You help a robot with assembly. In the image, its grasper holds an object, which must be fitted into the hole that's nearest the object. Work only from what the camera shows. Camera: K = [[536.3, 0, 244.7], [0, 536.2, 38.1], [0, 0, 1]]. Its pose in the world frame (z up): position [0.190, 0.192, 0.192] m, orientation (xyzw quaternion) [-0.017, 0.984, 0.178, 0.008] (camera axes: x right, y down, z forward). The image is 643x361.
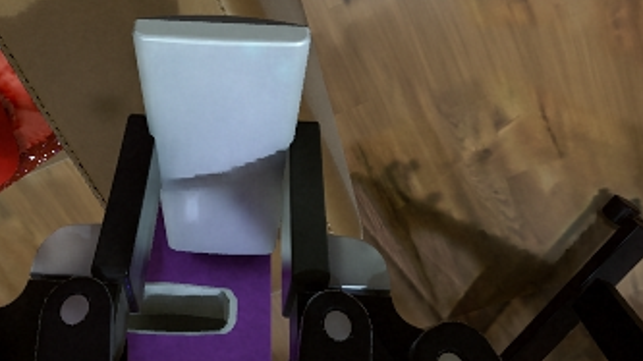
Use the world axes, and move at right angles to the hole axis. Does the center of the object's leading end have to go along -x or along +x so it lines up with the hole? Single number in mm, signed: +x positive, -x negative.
15.6
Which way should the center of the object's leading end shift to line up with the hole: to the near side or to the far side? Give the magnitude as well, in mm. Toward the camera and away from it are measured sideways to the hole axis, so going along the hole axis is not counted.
near side, 13.4 mm
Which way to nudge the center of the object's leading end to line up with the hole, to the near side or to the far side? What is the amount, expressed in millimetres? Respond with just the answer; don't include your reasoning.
near side, 13.4 mm
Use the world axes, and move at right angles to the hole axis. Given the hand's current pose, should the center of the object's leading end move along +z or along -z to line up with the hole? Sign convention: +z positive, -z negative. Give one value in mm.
15.8
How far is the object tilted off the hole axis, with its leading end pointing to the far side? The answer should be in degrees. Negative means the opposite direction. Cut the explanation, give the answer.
0.3
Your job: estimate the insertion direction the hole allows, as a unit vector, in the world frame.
[0.00, 0.91, -0.42]
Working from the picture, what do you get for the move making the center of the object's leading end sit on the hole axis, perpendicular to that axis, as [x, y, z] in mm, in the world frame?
[15.6, 7.3, 15.8]
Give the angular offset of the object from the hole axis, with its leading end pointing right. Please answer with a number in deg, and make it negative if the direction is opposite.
-0.6
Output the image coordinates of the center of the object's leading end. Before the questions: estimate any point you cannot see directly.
(222, 242)
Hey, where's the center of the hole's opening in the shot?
(164, 307)
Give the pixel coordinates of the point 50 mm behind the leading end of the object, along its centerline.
(221, 152)
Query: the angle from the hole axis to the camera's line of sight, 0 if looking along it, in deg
19.1 degrees
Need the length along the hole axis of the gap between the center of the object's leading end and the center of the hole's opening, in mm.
5.5 mm
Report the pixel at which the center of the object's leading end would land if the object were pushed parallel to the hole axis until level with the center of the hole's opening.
(222, 250)
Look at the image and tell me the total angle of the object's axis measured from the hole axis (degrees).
0.7 degrees
